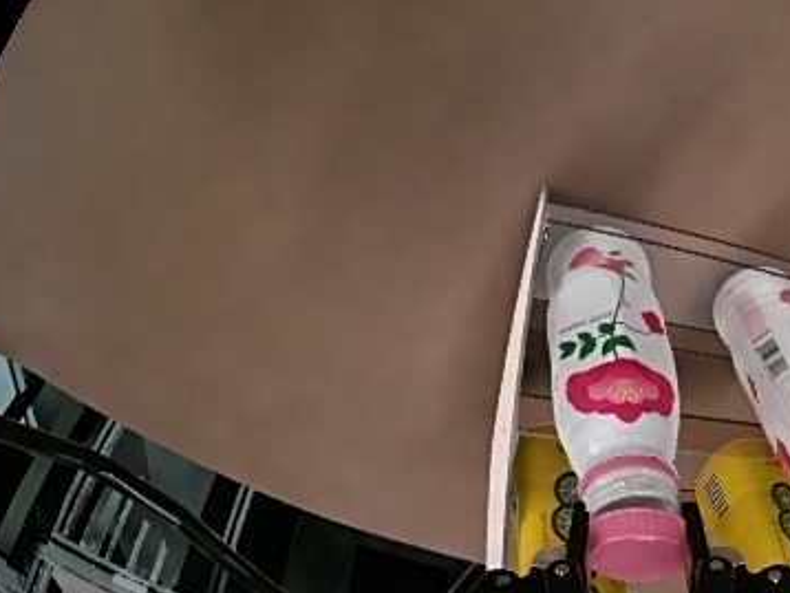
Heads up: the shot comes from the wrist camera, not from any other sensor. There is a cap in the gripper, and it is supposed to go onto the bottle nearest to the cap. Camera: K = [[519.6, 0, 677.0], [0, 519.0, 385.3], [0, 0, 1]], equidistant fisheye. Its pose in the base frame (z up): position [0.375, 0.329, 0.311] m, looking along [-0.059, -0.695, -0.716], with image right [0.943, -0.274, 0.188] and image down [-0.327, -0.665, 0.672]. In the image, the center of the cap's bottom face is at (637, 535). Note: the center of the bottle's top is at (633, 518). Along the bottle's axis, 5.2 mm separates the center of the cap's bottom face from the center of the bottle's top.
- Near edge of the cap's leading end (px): (632, 507)
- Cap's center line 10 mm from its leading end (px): (638, 557)
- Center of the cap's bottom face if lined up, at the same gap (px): (635, 530)
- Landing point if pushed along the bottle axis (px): (635, 523)

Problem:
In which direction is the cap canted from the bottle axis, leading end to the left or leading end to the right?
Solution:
Right

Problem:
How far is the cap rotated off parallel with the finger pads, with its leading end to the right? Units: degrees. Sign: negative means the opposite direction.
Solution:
-0.2

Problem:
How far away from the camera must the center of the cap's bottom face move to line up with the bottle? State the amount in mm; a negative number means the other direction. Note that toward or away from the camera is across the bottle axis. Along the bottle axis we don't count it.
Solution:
-4

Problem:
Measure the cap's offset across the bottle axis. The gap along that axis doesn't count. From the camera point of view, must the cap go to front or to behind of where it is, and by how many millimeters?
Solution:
To front, 4 mm

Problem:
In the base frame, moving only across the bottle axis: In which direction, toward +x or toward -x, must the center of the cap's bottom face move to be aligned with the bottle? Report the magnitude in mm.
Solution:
+x, 1 mm

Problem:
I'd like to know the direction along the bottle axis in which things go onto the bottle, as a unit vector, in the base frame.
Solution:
[0.00, 0.00, -1.00]

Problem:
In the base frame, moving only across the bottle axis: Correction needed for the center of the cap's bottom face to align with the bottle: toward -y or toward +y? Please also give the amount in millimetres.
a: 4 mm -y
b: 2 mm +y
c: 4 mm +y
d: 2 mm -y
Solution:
c

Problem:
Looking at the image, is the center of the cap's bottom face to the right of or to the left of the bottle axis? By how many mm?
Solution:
0 mm

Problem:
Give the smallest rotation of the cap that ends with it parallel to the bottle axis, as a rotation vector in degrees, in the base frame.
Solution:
[1, 7, 0]

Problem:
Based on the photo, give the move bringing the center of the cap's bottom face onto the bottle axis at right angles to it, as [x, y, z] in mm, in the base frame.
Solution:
[0.6, 3.9, 0.0]
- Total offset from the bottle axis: 4 mm
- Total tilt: 6.9 deg
